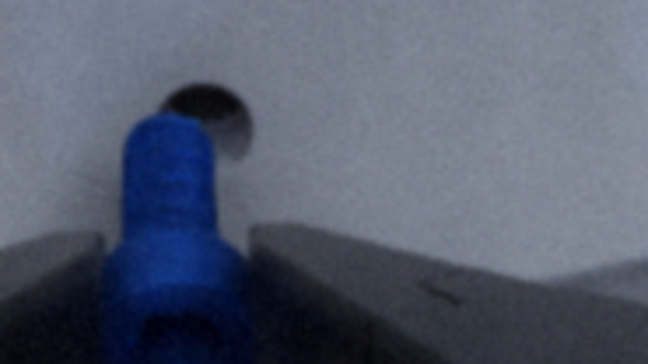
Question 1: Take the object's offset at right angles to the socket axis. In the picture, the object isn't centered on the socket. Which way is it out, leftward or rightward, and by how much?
Leftward, 3.0 mm
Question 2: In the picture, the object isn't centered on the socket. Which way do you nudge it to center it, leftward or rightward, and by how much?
Rightward, 3.0 mm
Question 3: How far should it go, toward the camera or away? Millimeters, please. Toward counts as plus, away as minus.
-1.3 mm
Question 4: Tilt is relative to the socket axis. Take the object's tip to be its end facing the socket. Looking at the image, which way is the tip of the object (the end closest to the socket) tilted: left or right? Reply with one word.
left
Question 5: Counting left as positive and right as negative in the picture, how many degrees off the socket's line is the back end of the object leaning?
-4°
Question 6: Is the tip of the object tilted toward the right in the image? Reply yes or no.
no
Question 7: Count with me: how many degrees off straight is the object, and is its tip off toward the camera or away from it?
10 degrees, toward the camera.
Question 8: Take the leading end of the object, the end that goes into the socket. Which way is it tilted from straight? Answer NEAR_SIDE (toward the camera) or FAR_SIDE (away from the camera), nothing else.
NEAR_SIDE
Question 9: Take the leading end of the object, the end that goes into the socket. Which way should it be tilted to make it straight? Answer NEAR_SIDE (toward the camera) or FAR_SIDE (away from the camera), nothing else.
FAR_SIDE
